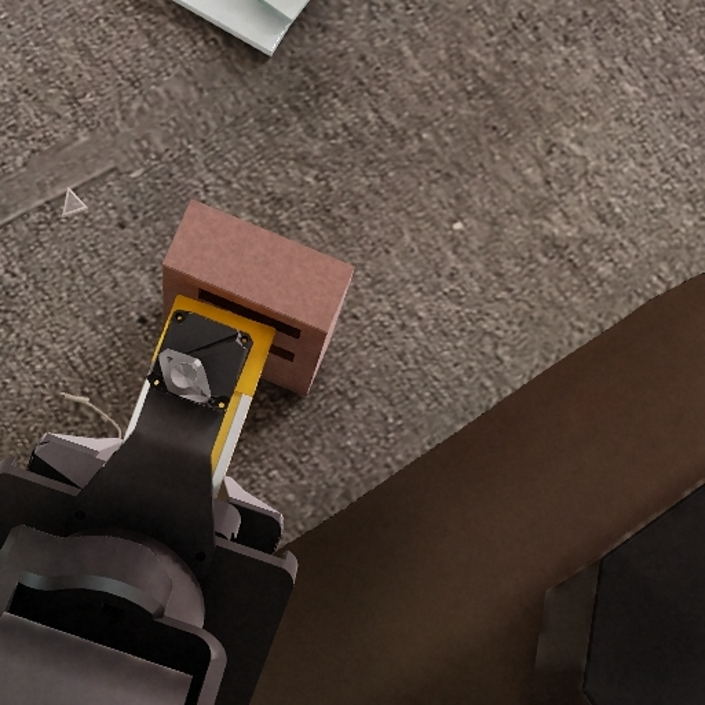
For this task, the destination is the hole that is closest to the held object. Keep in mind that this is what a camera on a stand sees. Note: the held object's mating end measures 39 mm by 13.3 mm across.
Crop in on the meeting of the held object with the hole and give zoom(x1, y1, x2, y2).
zoom(130, 160, 380, 410)
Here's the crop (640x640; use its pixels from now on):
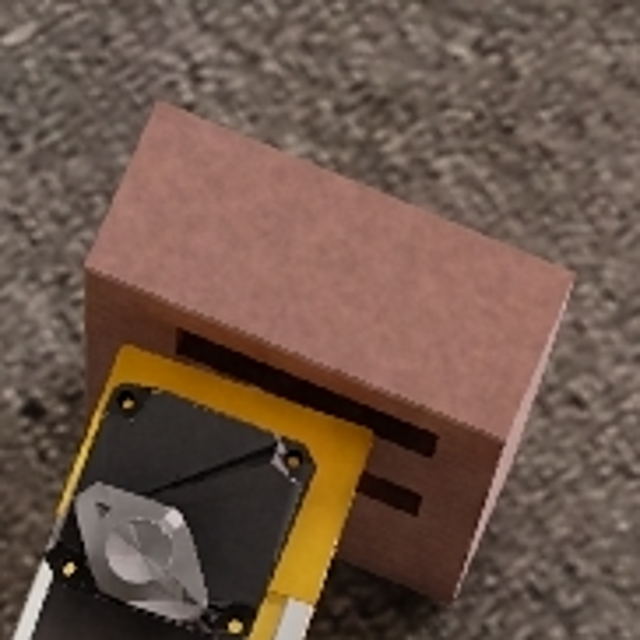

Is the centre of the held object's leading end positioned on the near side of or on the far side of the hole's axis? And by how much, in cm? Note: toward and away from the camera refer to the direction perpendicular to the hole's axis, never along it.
Hard to tell from this view: probably between 0.5 cm to the near side and 0.5 cm to the far side. I'd look again from closer, or from another side.

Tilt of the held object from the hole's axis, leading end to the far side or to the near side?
far side

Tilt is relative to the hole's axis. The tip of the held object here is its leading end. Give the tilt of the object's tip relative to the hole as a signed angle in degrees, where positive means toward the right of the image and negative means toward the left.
-3°

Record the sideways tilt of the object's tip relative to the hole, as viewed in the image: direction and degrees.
Left, 3°

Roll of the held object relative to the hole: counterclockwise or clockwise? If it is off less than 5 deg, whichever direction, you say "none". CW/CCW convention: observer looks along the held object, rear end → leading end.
none
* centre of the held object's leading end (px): [247, 395]
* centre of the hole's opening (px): [305, 393]
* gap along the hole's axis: 0.4 cm
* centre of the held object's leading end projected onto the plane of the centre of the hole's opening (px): [258, 370]
